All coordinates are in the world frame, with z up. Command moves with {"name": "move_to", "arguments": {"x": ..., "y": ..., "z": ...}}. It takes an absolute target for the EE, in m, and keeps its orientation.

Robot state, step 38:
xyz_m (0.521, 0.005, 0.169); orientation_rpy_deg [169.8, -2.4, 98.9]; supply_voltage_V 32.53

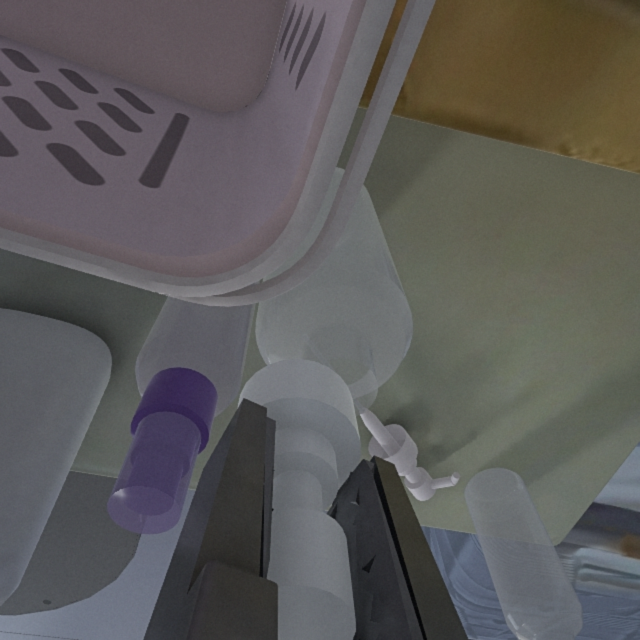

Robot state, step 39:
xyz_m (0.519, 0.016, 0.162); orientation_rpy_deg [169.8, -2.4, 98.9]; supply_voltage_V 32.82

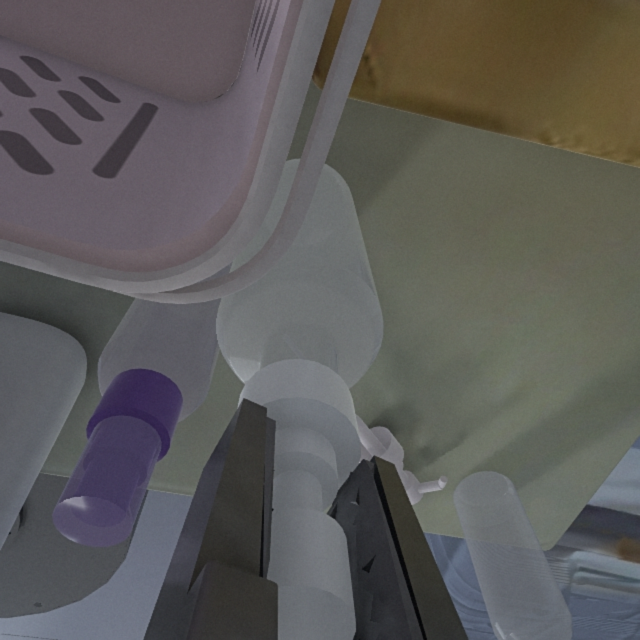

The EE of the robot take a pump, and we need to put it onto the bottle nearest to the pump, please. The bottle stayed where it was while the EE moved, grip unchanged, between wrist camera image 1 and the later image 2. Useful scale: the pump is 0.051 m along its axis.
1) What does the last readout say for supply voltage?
32.82 V

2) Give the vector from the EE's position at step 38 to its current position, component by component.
(-0.002, 0.011, -0.007)

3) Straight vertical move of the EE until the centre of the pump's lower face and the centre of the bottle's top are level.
{"name": "move_to", "arguments": {"x": 0.519, "y": 0.016, "z": 0.143}}

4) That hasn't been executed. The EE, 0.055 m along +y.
{"name": "move_to", "arguments": {"x": 0.519, "y": 0.071, "z": 0.162}}
